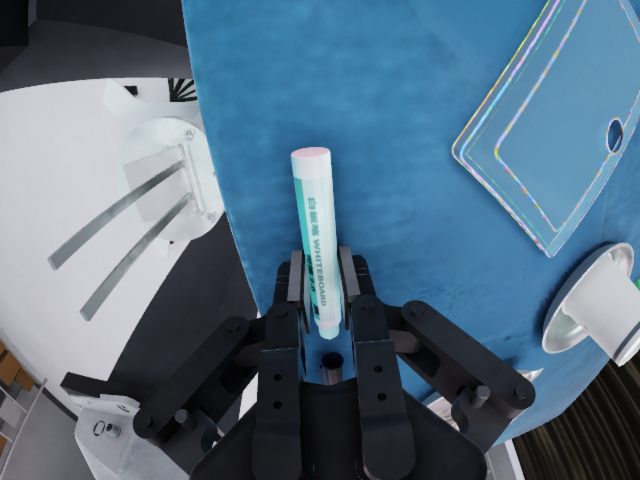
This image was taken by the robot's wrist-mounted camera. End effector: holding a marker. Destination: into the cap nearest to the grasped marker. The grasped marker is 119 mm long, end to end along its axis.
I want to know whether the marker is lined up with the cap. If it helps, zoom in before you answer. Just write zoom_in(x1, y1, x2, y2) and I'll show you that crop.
zoom_in(260, 290, 370, 400)
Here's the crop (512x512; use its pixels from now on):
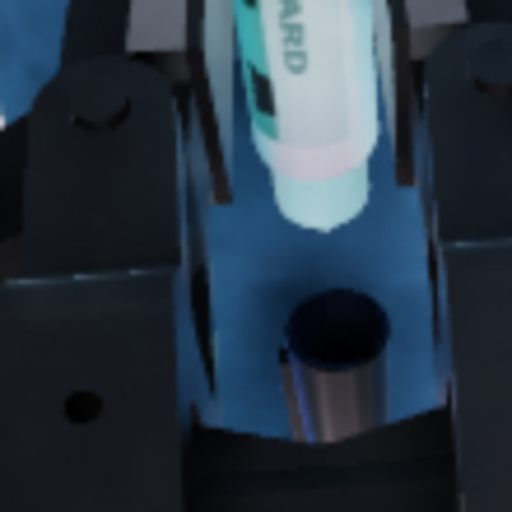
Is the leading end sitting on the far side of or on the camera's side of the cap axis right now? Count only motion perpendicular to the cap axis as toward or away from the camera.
Camera's side
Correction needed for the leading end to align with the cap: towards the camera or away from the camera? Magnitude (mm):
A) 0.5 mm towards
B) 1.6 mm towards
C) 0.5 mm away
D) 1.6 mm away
D
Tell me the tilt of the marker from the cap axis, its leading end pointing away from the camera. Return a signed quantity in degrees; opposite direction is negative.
3
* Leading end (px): (325, 225)
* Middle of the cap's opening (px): (337, 328)
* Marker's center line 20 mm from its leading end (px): (315, 134)
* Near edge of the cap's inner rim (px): (341, 365)
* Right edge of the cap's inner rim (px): (382, 323)
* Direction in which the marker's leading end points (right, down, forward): [0.09, 0.83, 0.54]
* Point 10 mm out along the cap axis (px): (333, 291)
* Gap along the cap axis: 27.6 mm
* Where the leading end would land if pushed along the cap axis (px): (338, 337)
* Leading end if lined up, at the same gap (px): (324, 217)
